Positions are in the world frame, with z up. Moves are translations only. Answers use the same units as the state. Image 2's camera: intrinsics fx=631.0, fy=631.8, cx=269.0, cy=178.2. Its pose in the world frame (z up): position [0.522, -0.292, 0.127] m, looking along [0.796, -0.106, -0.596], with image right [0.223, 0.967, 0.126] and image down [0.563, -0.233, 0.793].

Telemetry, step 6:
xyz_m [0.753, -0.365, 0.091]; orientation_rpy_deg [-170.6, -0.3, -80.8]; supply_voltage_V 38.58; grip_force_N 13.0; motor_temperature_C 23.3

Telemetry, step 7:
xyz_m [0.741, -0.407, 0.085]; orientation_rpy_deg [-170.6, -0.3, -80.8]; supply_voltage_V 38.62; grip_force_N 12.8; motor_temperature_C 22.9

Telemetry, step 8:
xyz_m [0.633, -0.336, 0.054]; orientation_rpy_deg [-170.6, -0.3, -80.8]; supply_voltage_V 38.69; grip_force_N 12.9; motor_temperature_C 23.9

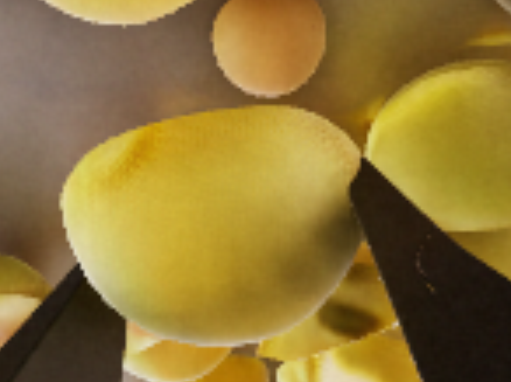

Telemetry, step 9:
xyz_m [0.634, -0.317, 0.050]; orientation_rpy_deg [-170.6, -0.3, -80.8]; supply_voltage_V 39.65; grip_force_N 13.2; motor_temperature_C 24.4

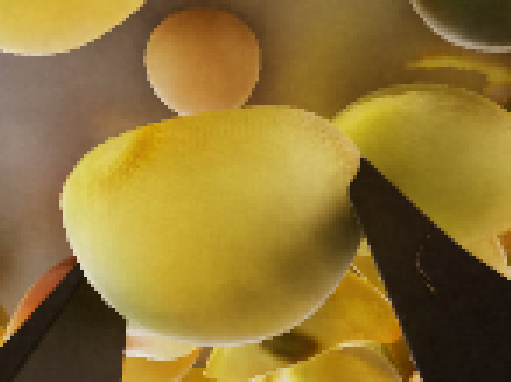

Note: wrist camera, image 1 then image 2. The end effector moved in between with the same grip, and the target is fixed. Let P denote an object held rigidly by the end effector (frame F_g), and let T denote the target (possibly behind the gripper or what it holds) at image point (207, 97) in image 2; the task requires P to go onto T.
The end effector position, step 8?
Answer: [0.633, -0.336, 0.054]

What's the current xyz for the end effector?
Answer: [0.634, -0.317, 0.050]

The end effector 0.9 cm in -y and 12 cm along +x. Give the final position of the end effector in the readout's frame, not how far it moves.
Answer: [0.754, -0.326, 0.050]
